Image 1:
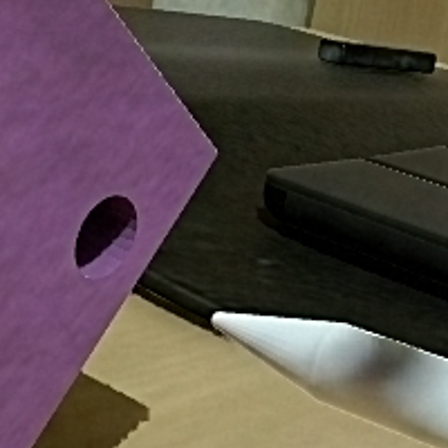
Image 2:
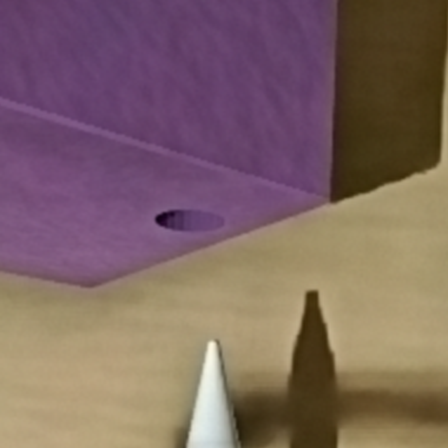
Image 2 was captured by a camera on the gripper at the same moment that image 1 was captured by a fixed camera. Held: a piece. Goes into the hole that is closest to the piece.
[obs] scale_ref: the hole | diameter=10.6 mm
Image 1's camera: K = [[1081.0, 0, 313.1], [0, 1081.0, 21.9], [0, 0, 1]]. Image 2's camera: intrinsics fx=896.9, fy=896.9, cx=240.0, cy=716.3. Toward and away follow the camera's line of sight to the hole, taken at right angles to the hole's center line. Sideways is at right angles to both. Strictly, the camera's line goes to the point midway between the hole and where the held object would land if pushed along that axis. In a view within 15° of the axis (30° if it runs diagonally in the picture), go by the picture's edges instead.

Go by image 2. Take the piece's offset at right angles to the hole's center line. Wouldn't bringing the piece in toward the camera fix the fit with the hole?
Yes
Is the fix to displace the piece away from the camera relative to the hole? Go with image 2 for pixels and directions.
No
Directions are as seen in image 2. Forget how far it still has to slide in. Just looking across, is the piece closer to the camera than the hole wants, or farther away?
farther away
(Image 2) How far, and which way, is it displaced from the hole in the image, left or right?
4 mm right
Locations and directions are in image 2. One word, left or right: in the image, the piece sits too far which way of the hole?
right
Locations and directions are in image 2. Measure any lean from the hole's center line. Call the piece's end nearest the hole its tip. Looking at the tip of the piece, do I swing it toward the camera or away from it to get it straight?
Toward
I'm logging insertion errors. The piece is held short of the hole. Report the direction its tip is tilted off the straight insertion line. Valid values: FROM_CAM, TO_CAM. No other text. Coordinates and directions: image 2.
FROM_CAM
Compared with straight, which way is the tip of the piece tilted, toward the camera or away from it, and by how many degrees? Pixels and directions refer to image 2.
Away from the camera, 4°
